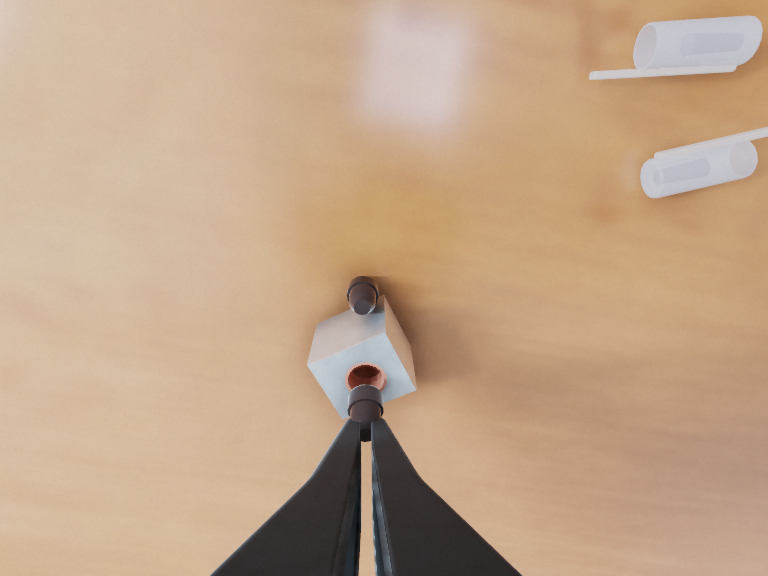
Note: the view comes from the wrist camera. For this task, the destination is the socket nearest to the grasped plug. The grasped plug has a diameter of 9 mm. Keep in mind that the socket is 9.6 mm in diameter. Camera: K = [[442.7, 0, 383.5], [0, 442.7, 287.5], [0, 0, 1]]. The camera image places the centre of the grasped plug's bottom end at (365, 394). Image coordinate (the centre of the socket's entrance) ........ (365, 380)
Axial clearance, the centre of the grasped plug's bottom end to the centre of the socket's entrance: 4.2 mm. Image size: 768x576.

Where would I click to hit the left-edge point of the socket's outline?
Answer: (347, 379)
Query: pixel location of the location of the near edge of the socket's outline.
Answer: (366, 364)
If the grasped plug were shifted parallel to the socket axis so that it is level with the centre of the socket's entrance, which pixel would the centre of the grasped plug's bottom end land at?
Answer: (365, 385)
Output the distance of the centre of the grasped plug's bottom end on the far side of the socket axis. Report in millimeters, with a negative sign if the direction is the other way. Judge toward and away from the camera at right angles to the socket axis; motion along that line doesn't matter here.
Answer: +2
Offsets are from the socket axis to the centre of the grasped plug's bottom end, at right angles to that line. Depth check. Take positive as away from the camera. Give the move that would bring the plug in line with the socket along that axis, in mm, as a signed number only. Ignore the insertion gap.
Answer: -2
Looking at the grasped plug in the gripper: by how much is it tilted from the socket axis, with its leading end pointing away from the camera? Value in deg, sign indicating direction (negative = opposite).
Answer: -10
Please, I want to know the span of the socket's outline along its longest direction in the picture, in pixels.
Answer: 36 px
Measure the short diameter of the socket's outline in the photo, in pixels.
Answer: 30 px
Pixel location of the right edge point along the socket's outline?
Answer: (383, 380)
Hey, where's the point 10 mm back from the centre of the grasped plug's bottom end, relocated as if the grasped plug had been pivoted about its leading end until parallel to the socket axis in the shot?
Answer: (365, 420)
